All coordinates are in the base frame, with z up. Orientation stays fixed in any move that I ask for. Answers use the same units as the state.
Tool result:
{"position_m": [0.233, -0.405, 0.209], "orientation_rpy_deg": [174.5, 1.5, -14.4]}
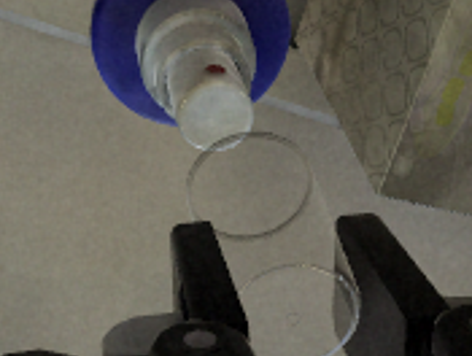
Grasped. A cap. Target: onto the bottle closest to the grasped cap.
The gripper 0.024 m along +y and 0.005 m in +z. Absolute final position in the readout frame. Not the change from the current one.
[0.233, -0.381, 0.214]
